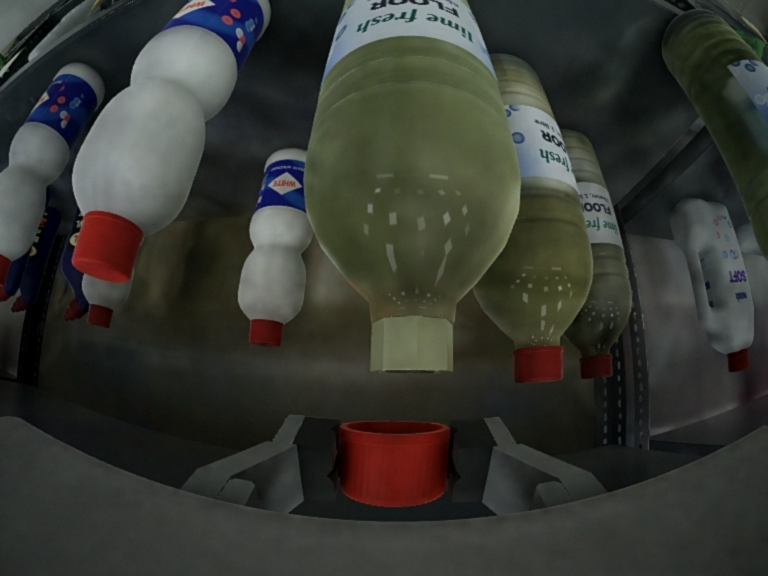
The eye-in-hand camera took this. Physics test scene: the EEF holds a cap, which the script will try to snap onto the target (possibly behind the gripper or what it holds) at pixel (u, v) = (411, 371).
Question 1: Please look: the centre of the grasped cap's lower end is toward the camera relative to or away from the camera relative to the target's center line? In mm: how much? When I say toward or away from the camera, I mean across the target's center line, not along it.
Can't tell exactly from this view: somewhere between 23.0 mm toward and 1.0 mm toward. I'd look again from closer, or from another side.

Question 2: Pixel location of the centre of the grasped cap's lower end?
(394, 426)

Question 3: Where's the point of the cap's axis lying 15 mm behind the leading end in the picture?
(393, 477)

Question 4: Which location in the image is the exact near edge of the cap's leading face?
(392, 435)

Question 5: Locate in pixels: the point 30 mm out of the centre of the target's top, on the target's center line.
(409, 467)

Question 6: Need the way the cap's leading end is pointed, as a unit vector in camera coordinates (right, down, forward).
[0.02, -0.96, 0.29]

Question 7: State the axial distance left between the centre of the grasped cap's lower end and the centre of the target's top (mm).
16.0 mm
